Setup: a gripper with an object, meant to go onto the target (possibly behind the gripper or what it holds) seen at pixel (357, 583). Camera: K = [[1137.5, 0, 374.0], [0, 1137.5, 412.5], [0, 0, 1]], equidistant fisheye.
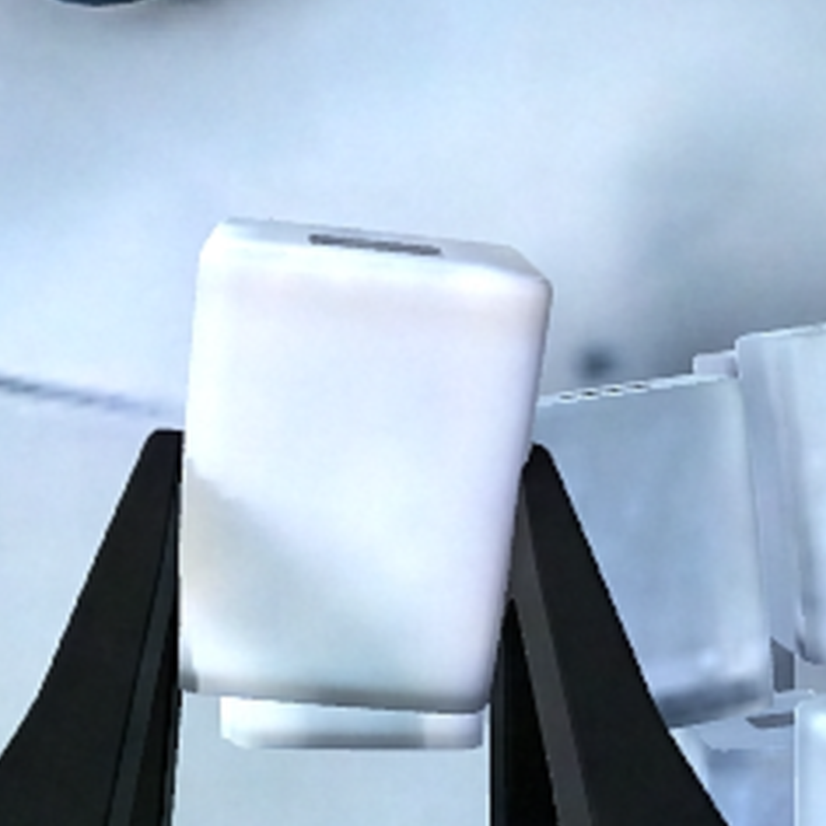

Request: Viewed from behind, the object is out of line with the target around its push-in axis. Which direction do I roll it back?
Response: Counterclockwise

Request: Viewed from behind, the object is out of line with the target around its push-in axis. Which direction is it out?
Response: Clockwise

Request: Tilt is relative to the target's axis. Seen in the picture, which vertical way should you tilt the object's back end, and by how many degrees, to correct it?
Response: Up, 16°

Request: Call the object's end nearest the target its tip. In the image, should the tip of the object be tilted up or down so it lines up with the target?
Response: down

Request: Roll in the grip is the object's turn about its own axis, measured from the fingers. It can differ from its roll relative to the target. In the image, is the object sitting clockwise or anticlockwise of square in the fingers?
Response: clockwise

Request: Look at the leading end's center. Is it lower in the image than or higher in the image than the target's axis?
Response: higher

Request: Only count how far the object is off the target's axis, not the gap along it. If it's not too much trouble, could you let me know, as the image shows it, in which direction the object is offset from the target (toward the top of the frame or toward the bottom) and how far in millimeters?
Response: Toward the top of the frame, 21 mm
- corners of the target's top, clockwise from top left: [230, 406], [480, 404], [478, 747], [239, 750]
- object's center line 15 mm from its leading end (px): [352, 475]
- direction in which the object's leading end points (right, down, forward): [-0.04, -0.32, 0.95]

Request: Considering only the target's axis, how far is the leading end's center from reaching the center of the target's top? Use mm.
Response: Can't tell exactly when looking along the axis: roughly 4 to 20 mm. A look from the side would settle it.
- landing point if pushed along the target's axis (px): [348, 420]
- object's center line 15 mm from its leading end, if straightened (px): [349, 436]
